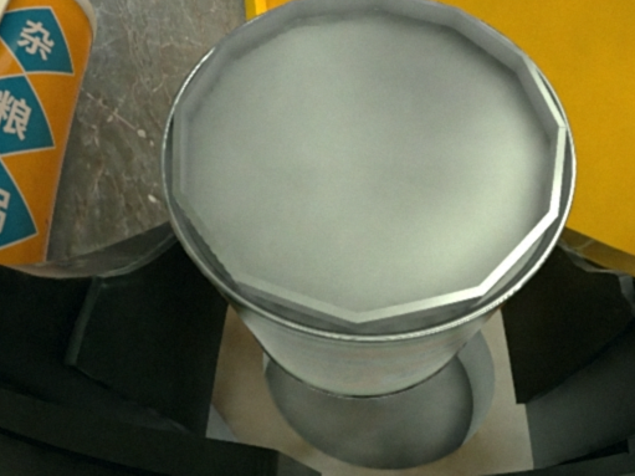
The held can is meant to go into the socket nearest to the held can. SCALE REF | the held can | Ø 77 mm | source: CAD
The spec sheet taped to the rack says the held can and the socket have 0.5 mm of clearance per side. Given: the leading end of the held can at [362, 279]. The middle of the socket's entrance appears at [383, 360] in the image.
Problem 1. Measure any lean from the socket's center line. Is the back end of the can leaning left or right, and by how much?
Left, 2°
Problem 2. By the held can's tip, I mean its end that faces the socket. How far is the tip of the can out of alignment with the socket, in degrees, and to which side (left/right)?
2 degrees, right
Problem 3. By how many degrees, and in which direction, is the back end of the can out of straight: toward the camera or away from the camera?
22°, toward the camera
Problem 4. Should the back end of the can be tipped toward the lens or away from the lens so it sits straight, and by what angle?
Away from the lens, 22°
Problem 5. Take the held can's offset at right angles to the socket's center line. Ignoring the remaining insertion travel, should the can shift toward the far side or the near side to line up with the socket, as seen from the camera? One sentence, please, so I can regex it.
It should shift toward the near side.
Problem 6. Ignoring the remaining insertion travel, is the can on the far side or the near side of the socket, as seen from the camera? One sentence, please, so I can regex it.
It is on the far side.
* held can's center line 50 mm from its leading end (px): [365, 209]
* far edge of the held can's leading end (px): [392, 180]
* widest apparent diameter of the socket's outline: 234 px
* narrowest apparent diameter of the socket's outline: 194 px
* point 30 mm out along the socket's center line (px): [402, 308]
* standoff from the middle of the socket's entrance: 21.5 mm
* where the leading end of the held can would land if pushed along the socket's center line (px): [352, 317]
